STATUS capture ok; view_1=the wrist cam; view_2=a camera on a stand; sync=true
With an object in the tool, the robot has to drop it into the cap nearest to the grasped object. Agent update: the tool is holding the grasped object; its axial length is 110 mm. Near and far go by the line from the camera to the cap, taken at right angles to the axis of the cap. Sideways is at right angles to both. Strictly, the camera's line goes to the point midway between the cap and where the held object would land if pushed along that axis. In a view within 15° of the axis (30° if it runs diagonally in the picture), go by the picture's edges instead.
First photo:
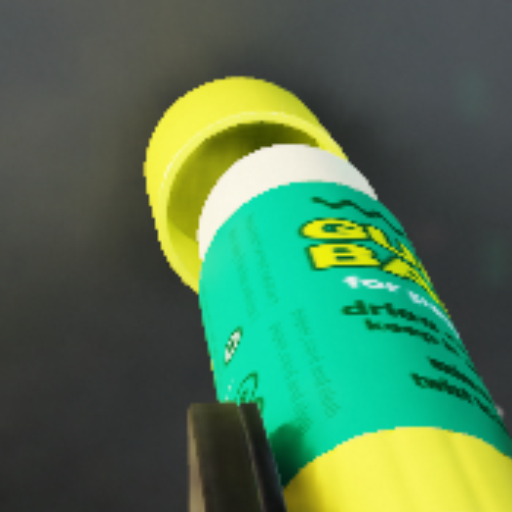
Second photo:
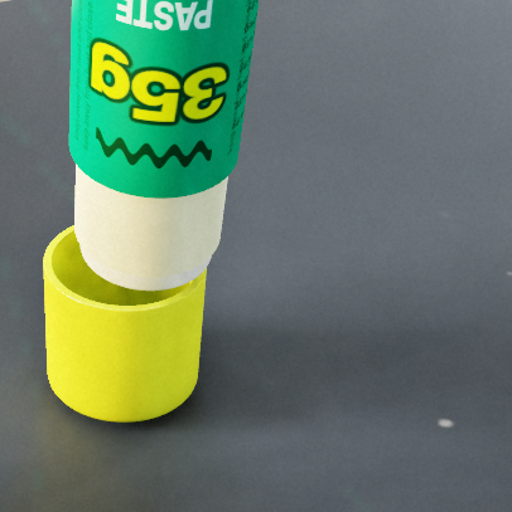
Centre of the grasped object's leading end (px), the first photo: (286, 222)
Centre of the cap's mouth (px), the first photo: (258, 212)
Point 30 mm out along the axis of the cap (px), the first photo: (288, 272)
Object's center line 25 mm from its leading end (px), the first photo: (309, 288)
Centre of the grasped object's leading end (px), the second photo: (146, 248)
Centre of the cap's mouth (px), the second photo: (125, 260)
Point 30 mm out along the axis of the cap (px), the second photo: (128, 120)
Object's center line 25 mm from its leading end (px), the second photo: (154, 139)
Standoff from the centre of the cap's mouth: 2.0 mm
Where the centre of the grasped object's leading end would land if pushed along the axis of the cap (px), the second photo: (145, 257)
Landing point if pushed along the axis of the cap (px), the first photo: (284, 218)

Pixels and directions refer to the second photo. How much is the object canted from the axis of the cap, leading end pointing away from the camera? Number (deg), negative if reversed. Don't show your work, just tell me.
5

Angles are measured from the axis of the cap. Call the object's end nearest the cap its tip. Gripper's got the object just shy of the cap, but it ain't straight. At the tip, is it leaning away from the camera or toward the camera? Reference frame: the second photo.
Away

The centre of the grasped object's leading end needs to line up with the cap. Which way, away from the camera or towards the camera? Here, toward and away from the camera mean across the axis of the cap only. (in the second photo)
Towards

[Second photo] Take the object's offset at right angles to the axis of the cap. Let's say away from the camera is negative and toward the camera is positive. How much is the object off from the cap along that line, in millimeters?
-1.3 mm
